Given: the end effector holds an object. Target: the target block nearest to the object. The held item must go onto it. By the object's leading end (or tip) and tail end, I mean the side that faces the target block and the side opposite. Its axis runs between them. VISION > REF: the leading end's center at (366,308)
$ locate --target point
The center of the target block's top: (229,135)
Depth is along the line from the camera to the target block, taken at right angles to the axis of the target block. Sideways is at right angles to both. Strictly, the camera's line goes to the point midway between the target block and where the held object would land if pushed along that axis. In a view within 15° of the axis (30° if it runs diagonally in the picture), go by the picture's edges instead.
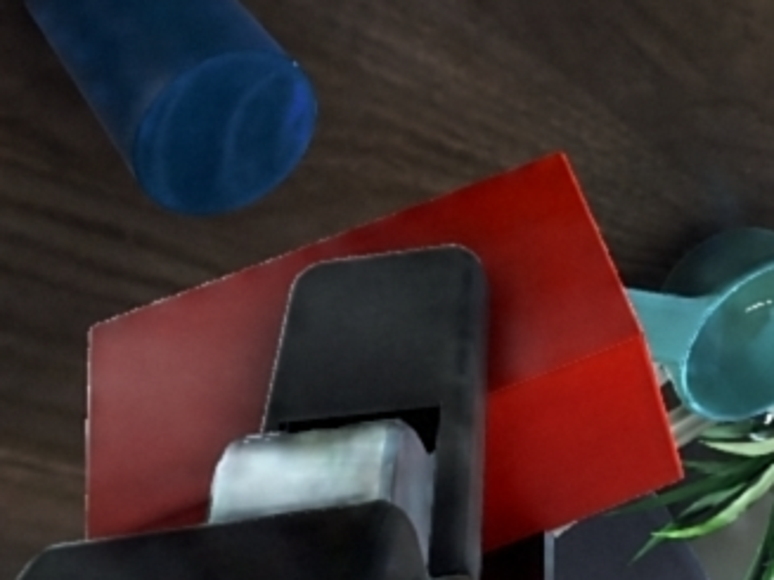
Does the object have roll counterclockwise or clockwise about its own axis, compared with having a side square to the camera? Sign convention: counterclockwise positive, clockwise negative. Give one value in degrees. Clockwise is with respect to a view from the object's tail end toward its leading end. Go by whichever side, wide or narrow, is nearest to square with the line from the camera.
10
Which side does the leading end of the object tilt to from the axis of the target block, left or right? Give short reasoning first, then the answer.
Leading end at (366,308)
10 mm back along its center line: (379,369)
If it were straight, that would be at (405,358)
The difference has a component of 27.4 px left
At about 8.5 px/mm, that's 27.4 / 8.5 = 3.2 mm
Its tail end leans asin(3.2 / 10) = 19° that way, so its leading end points right
=> right
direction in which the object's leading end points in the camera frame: [-0.27, -0.57, 0.78]
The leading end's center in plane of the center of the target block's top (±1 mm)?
no
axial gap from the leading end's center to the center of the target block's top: 43.7 mm
